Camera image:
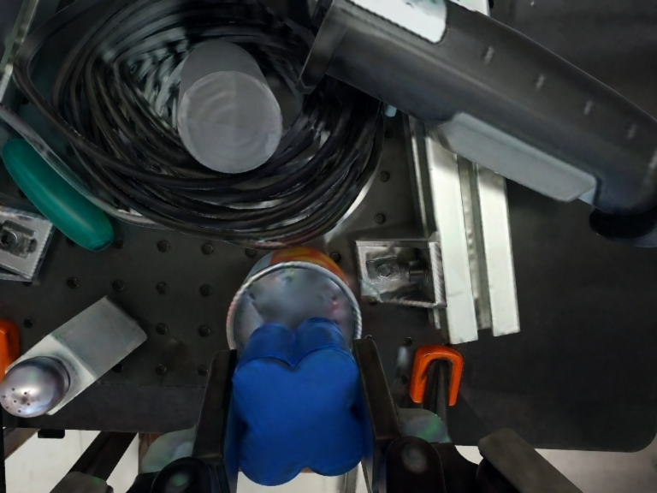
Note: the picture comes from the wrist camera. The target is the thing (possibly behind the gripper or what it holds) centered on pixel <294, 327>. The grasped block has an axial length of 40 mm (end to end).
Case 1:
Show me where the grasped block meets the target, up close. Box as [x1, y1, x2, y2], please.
[140, 193, 440, 493]
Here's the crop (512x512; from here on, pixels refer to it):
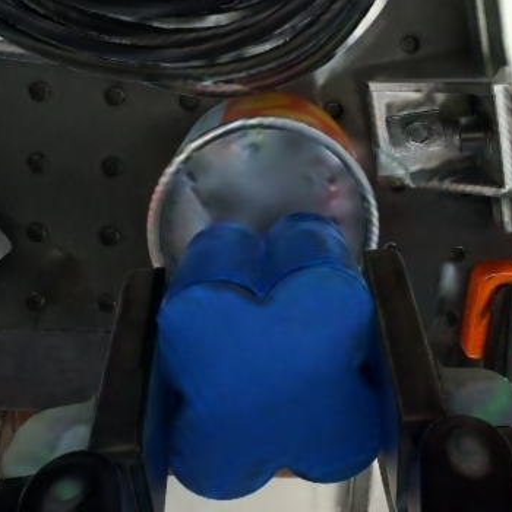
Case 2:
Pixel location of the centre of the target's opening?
x=264, y=230
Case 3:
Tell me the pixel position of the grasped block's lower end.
x=269, y=298
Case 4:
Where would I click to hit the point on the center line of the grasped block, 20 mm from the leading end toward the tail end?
x=270, y=335
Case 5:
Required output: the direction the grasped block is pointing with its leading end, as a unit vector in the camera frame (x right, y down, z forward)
[-0.08, -0.05, 1.00]
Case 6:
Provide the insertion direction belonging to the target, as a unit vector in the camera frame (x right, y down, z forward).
[-0.08, -0.15, 0.99]
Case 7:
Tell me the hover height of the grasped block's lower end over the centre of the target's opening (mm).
41
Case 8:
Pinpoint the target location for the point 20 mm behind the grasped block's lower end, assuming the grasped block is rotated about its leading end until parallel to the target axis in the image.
x=270, y=345
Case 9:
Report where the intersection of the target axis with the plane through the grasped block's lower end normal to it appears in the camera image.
x=263, y=296
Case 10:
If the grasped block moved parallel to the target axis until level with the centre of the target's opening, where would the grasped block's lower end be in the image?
x=269, y=232
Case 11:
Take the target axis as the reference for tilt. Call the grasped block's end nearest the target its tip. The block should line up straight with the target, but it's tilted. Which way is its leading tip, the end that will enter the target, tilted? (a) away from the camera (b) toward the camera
a
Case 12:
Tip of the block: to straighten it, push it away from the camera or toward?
Toward
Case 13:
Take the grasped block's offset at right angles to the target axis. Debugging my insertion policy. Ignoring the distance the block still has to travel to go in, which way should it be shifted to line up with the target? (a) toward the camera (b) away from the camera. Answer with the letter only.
a
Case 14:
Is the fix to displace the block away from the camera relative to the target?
No
